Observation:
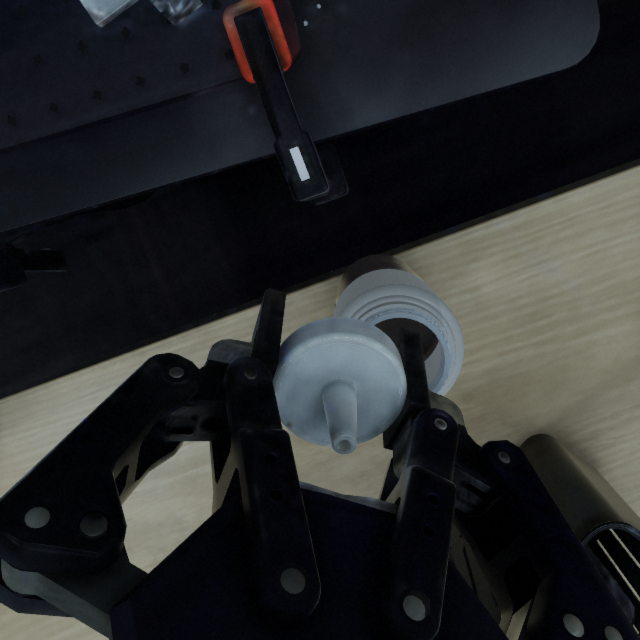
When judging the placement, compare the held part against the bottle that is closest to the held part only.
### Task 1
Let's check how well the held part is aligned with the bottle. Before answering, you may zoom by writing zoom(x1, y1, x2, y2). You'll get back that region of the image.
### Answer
zoom(150, 200, 520, 570)
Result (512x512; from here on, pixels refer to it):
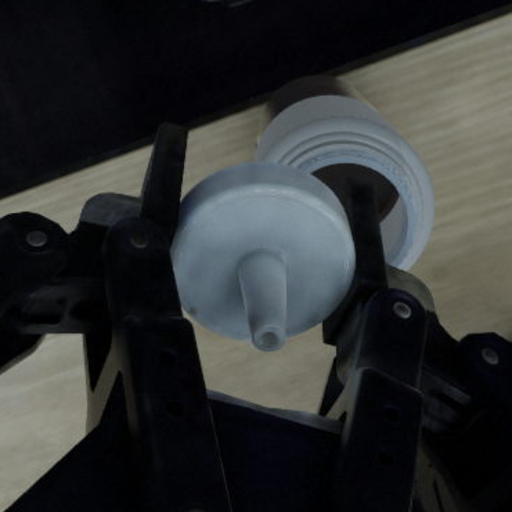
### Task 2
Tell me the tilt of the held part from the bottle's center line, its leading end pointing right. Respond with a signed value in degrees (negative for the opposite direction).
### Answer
-2.8
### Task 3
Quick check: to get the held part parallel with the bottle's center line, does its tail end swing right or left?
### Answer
Left
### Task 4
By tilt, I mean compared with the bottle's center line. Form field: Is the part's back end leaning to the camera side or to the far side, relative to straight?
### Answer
The back end leans 16.3° to the far side.
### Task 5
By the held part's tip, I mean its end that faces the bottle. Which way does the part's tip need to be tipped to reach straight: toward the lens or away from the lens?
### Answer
Away from the lens, by 16.3°.
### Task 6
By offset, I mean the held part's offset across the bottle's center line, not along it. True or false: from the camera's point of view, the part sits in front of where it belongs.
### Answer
True
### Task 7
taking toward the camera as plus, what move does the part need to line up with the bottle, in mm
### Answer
-3 mm
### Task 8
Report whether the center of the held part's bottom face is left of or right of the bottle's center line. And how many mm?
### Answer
Left, 20 mm
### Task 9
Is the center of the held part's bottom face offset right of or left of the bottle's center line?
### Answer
Left
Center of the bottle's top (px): (345, 224)
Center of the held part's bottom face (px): (259, 241)
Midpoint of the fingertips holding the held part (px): (257, 175)
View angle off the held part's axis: 32.3°
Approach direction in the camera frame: [0.05, -0.19, 0.98]
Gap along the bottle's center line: 19 mm
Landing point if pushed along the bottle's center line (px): (261, 219)
